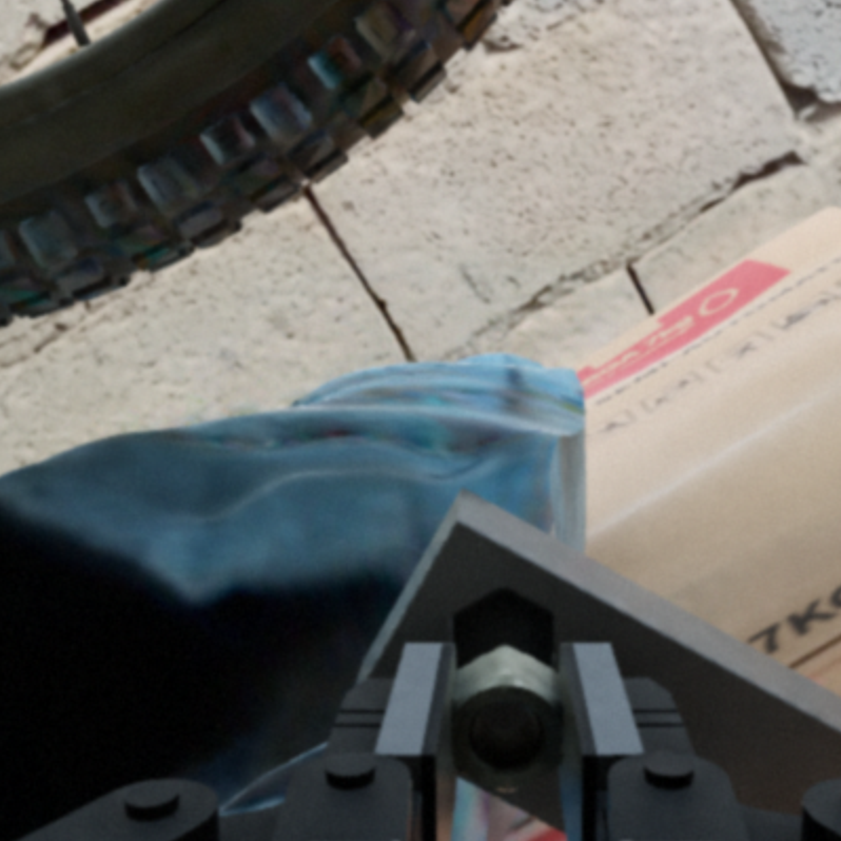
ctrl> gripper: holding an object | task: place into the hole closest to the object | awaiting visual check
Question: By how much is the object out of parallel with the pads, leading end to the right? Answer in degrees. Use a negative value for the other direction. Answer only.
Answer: 0

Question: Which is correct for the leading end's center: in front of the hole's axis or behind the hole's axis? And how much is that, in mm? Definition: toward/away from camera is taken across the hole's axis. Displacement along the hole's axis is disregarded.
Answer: 1.9 mm in front

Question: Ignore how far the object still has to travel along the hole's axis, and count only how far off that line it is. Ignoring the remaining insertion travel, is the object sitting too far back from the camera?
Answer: No.

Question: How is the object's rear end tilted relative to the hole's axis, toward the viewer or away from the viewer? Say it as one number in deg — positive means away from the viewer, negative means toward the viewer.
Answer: 4
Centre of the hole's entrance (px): [503, 644]
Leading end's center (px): [505, 699]
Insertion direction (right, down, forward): [0.00, -0.13, 0.99]
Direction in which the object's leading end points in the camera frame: [0.00, -0.20, 0.98]
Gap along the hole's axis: 28.5 mm
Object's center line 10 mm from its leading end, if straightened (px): [506, 728]
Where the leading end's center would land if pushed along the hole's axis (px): [504, 633]
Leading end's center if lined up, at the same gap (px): [504, 712]
